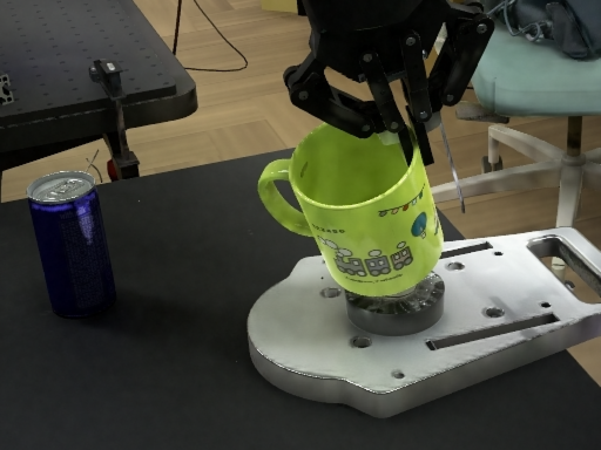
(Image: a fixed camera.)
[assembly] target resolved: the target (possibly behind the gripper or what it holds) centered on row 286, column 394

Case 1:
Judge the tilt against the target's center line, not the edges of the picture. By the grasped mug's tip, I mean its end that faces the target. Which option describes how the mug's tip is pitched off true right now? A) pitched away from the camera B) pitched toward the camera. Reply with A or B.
A
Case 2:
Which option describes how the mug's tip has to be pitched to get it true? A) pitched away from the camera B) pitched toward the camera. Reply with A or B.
B
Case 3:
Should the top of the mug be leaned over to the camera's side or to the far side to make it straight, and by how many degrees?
To the far side, 21 degrees.
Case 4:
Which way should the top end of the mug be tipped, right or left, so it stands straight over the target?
It should be tipped right.
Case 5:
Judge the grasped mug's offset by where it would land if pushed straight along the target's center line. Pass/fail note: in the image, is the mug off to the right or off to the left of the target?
Off to the left
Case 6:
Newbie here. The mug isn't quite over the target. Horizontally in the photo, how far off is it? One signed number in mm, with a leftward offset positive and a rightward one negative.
+5.6 mm
